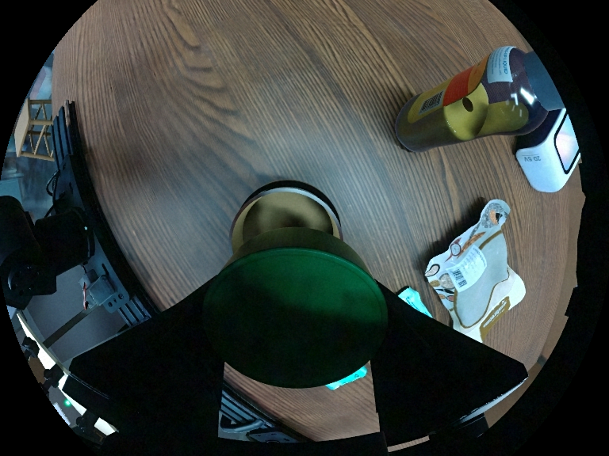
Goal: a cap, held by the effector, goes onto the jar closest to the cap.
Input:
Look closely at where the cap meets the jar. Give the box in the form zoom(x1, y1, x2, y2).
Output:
zoom(190, 120, 470, 400)
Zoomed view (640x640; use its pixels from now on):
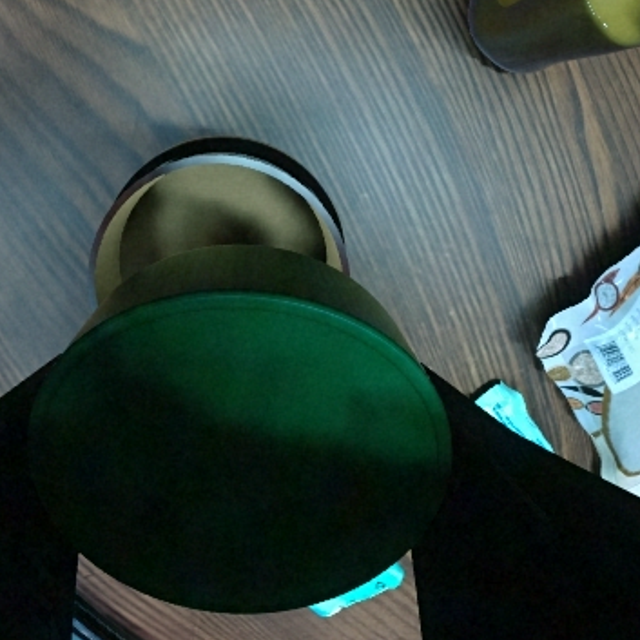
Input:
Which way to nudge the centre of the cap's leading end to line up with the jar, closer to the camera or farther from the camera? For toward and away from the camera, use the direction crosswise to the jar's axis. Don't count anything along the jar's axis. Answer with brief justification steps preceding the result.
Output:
Leading end at (241, 417), jar at (216, 291)
Gap along the axis ≈ 21.9 mm
Pushed straight on, it lands at (242, 366)
Its miss has a component of 72.4 px farther from the camera
Scale that way ≈ 4.09 px/mm
Offset = 72.4 / 4.09 = 17.7 mm
Final answer: Closer
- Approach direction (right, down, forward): [-0.03, -0.22, 0.97]
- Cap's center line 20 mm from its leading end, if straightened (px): (240, 484)
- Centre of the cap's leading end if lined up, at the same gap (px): (209, 329)
